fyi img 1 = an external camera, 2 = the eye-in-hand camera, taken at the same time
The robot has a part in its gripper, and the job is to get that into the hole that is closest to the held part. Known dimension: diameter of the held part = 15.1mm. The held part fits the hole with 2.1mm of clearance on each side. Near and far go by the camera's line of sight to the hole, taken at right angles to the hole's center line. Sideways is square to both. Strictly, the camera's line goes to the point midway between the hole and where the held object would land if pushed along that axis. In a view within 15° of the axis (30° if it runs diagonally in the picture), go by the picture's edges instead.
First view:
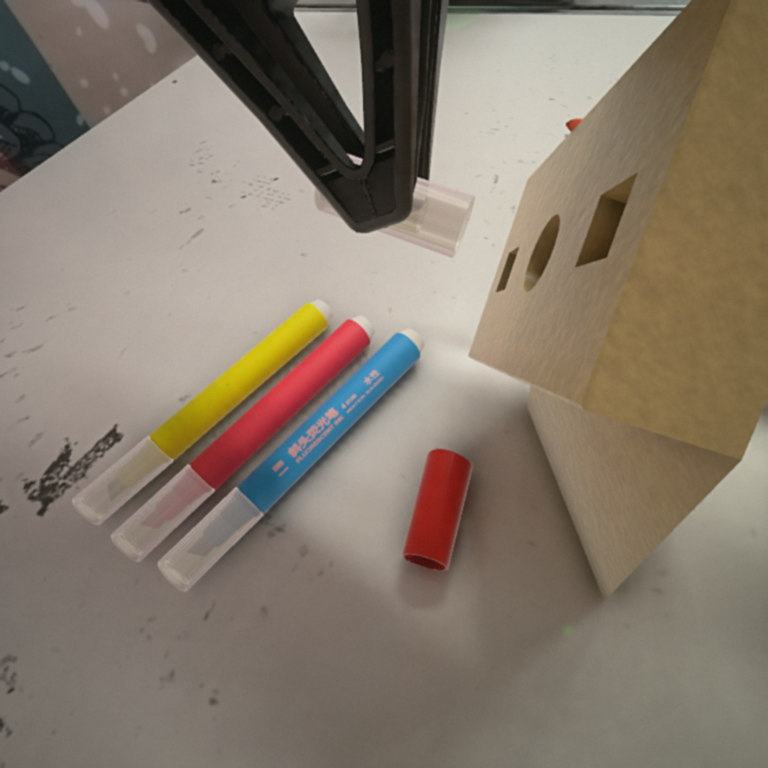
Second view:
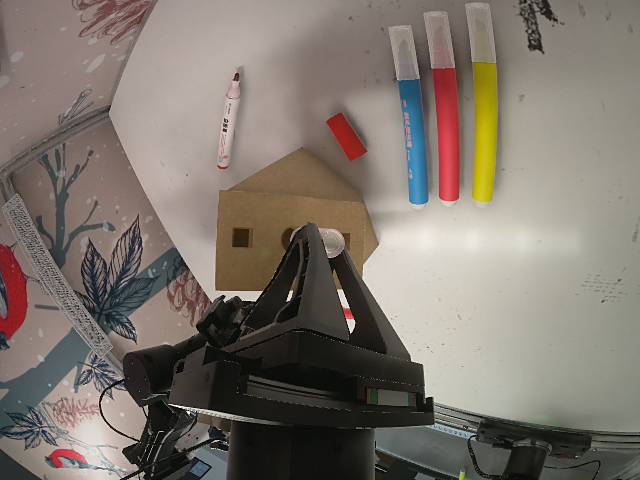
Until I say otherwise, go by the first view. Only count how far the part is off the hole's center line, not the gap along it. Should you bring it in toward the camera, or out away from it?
Out away from it

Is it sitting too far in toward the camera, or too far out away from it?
Too far in toward the camera

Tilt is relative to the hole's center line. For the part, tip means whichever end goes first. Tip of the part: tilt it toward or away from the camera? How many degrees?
Away, 9°

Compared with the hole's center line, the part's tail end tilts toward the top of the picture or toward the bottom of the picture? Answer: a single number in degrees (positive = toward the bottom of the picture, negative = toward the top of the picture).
-1
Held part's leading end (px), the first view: (463, 227)
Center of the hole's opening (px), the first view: (540, 254)
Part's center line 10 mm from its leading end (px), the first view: (425, 214)
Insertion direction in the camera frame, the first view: [0.95, 0.30, 0.02]
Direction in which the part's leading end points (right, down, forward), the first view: [0.92, 0.36, -0.12]
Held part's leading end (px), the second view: (301, 239)
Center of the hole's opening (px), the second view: (294, 239)
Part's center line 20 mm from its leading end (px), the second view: (317, 241)
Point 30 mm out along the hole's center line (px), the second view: (309, 239)
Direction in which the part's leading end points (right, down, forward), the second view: [-0.50, -0.05, 0.87]
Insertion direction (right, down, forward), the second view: [-0.37, 0.00, 0.93]
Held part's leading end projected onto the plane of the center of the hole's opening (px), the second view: (292, 239)
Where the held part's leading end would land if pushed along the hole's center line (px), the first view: (542, 253)

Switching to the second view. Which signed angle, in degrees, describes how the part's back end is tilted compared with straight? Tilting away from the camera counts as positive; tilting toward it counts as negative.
+8°

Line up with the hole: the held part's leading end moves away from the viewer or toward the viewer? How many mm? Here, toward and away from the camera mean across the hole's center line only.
1.6 mm away

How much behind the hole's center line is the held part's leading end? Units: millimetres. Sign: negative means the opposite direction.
-1.6

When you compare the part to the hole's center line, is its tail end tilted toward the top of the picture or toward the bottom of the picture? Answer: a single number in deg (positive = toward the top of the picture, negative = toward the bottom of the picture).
-3

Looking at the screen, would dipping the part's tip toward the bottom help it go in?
Yes
